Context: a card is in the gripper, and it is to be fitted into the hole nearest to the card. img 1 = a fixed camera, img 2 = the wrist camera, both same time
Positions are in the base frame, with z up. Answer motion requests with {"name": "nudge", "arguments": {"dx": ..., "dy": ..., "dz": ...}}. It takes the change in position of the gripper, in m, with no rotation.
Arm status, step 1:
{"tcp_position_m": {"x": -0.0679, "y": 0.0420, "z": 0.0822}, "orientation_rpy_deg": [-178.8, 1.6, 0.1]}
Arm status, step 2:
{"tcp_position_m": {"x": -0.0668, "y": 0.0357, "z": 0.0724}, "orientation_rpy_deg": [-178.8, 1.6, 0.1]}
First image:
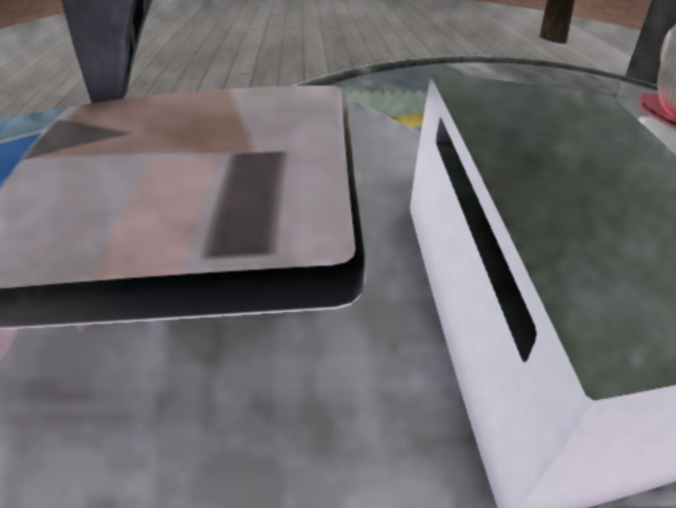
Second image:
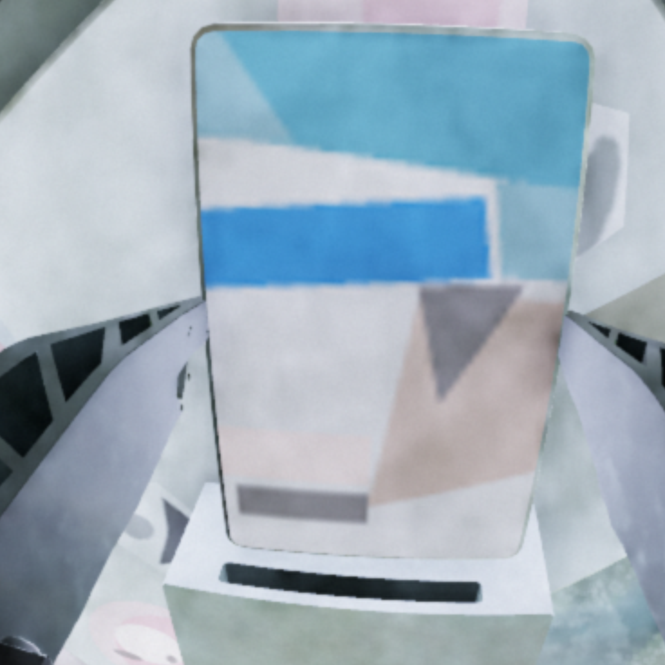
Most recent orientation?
[-178.8, 1.6, 0.1]
